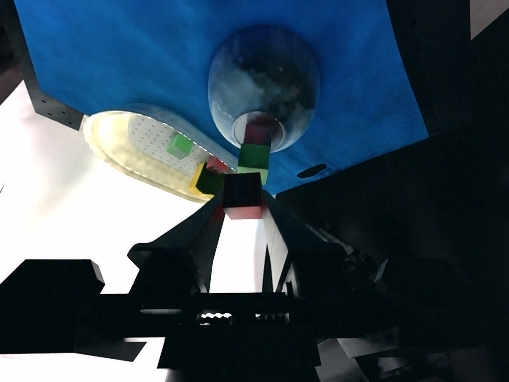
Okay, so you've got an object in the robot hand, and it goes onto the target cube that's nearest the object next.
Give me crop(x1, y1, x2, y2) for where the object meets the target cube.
crop(200, 120, 310, 230)
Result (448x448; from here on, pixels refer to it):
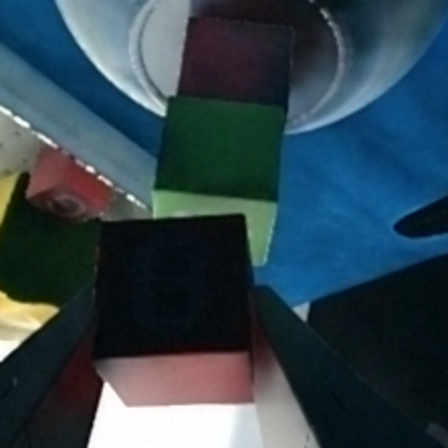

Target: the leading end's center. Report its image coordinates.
(183,253)

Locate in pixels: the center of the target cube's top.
(212,231)

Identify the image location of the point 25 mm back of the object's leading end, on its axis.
(180,361)

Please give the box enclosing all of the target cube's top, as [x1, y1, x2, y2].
[150, 190, 278, 267]

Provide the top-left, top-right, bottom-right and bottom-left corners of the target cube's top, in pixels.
(150,190), (278,203), (265,267), (155,255)

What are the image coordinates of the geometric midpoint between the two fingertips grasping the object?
(190,295)

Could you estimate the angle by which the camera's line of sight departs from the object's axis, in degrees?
59 degrees

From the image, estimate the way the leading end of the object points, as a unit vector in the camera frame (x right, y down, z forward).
[0.00, -0.89, 0.46]

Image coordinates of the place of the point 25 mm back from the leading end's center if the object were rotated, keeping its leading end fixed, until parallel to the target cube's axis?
(168,361)

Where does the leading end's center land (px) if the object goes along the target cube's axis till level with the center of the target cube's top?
(191,192)

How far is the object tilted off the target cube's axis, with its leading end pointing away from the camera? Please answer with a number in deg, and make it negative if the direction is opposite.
+1

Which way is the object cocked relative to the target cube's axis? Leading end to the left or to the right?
Left

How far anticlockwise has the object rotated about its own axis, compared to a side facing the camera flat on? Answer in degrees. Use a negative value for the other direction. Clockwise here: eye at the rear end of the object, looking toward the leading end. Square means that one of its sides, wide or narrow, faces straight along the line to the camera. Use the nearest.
+10

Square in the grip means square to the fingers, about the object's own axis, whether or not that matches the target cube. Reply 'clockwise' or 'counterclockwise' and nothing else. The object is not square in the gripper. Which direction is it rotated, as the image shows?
counterclockwise

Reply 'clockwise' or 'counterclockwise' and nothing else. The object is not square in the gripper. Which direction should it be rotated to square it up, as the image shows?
clockwise

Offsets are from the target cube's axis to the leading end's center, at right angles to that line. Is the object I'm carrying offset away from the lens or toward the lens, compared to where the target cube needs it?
It's offset toward the lens.

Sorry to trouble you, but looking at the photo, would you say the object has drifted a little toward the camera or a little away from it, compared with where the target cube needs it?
toward

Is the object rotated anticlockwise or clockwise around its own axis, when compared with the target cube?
Anticlockwise

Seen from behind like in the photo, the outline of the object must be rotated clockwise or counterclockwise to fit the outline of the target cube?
clockwise
